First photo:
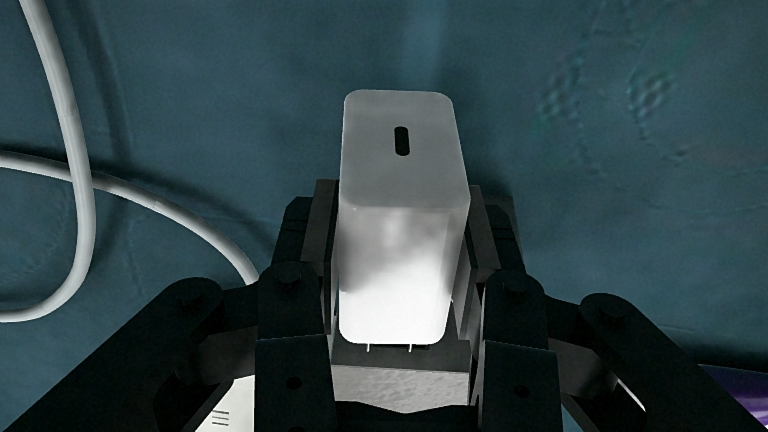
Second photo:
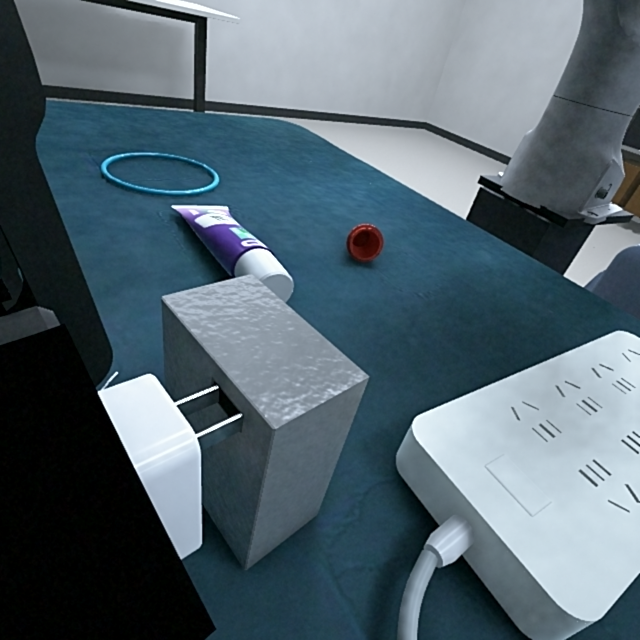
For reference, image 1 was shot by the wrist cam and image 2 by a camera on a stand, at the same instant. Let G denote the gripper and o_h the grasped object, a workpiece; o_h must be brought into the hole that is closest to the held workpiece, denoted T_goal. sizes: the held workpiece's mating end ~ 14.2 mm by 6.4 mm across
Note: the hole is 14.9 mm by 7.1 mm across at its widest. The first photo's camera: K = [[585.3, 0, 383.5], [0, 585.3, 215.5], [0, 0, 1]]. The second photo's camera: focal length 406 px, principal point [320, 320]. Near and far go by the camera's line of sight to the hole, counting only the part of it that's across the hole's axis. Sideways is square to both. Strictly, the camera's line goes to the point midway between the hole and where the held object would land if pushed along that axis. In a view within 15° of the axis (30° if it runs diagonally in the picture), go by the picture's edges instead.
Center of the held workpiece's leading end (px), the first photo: [388, 344]
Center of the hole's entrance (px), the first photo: [401, 337]
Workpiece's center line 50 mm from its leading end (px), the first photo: [399, 225]
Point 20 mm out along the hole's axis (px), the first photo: [404, 296]
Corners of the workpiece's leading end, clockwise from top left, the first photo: [365, 335], [410, 335], [411, 353], [365, 352]
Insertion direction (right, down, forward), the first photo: [-0.03, 0.74, 0.67]
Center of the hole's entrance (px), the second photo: [226, 404]
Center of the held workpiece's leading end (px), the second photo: [229, 406]
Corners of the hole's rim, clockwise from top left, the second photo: [213, 380], [241, 413], [239, 429], [212, 396]
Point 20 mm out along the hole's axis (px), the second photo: [160, 435]
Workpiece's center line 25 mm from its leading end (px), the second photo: [139, 447]
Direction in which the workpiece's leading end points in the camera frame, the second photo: [0.75, -0.27, 0.61]
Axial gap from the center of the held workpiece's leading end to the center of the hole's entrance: 2 mm
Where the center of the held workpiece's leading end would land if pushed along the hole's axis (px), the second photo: [234, 404]
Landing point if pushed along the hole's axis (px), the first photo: [388, 347]
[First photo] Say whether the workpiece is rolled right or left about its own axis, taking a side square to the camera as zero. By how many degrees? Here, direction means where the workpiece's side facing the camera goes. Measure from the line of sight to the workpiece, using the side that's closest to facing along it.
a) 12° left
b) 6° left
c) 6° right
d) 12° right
c
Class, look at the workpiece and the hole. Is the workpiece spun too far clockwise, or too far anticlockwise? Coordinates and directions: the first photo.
anticlockwise
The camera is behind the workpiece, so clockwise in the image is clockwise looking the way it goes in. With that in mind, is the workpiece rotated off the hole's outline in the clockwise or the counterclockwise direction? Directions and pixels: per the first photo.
It's rotated off in the counterclockwise direction.
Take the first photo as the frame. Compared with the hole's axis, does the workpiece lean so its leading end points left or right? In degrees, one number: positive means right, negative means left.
-1
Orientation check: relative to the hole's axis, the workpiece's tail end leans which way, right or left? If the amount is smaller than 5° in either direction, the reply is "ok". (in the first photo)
ok
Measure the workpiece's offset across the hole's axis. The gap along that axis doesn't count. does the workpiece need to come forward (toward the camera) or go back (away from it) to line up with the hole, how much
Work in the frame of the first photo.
back, 4 mm
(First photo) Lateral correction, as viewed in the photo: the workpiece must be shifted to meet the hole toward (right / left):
Right
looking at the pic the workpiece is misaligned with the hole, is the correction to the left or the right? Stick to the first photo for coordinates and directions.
to the right
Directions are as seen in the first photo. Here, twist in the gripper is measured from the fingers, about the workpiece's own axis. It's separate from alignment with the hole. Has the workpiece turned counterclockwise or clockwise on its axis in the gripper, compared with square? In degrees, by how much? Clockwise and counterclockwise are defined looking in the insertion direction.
Counterclockwise, 2°
